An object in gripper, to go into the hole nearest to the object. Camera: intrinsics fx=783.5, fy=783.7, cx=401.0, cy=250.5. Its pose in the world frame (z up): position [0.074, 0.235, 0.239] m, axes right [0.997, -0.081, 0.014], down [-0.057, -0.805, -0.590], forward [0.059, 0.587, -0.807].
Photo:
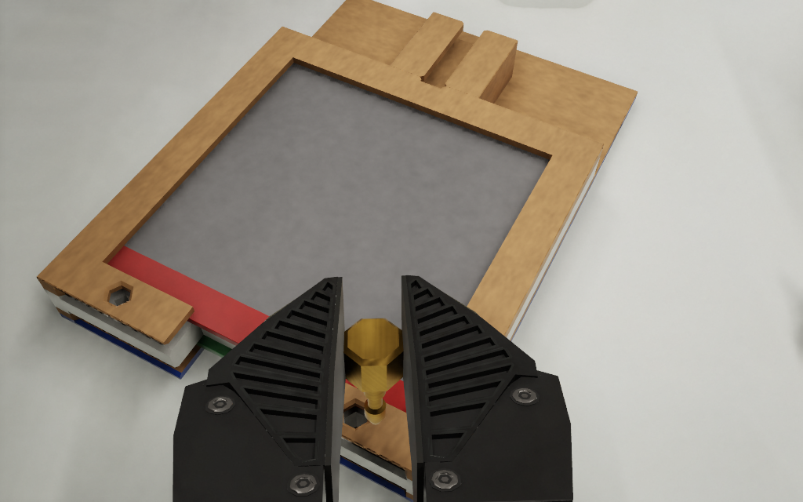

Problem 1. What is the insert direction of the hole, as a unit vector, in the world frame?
[0.00, 0.00, -1.00]
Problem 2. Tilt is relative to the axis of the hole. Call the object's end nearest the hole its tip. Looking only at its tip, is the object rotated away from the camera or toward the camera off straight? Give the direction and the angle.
Toward the camera, 9°
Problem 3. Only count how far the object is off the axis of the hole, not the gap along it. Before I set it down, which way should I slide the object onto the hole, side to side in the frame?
Left
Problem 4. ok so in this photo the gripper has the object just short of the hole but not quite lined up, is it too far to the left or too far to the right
too far to the right
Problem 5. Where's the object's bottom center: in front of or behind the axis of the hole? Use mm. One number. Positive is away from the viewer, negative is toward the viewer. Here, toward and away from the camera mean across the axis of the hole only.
-6.2
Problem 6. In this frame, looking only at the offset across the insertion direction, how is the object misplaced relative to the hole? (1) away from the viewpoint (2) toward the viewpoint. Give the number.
2
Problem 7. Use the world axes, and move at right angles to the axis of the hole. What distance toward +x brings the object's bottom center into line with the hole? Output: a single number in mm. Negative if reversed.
-5.7
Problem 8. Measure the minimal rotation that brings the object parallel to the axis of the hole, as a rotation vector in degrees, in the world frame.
[9, 0, 0]
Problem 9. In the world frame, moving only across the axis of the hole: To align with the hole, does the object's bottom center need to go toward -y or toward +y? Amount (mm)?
+y, 6.2 mm
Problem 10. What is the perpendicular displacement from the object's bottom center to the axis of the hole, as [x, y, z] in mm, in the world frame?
[-5.7, 6.2, 0.0]
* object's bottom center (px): (375, 421)
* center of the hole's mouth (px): (355, 414)
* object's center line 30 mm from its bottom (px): (373, 354)
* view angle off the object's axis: 33°
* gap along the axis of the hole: 8.2 mm
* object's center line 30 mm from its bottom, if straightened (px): (374, 371)
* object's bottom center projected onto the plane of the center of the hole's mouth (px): (375, 433)
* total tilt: 9°
